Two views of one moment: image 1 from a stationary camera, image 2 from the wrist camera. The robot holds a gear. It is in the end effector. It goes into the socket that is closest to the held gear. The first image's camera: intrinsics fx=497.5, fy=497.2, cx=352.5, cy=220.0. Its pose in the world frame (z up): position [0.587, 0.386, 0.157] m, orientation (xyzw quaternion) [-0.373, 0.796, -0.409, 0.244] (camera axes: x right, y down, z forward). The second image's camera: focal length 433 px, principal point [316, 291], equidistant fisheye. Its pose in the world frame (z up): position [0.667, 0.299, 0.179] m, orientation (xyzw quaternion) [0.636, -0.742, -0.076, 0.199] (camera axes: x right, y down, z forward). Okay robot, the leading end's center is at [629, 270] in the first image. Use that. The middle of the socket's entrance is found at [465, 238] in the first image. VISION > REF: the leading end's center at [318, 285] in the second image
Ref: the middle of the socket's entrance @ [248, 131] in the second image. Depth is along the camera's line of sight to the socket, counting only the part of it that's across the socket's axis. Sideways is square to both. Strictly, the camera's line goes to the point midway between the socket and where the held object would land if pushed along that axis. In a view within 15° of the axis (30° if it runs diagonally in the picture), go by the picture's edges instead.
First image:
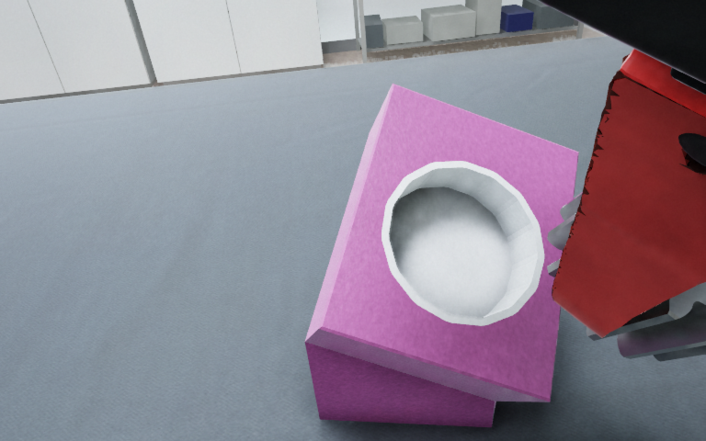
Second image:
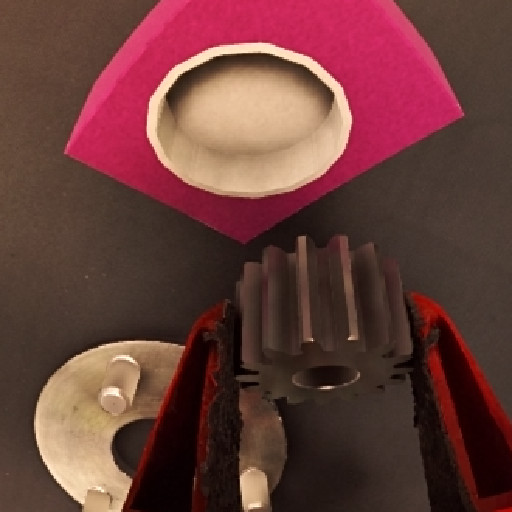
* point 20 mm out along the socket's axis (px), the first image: [497, 215]
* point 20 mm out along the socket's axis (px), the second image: [246, 192]
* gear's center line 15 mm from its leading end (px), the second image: [322, 337]
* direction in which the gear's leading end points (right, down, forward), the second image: [-0.06, -0.85, 0.53]
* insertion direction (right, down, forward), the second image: [-0.08, -0.88, 0.47]
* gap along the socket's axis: 28 mm
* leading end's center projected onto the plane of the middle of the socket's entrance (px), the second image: [311, 200]
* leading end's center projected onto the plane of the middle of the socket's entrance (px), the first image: [559, 293]
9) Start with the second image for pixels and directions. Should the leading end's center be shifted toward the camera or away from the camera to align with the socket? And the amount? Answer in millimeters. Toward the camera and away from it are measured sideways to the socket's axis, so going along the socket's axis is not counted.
28 mm toward
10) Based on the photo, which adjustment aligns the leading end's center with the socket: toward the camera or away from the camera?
toward
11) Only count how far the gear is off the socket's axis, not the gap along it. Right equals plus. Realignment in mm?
-16 mm
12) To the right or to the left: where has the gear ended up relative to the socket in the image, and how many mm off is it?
To the right, 16 mm
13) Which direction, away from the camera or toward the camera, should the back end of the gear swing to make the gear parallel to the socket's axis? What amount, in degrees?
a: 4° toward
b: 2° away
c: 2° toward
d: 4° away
d
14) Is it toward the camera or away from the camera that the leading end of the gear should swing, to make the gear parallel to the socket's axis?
toward
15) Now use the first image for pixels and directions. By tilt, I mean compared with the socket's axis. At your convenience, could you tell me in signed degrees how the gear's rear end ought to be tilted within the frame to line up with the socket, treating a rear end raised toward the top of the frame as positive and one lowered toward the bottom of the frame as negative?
-4°
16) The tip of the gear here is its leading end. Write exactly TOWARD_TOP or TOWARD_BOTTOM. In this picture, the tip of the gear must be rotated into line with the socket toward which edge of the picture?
TOWARD_TOP
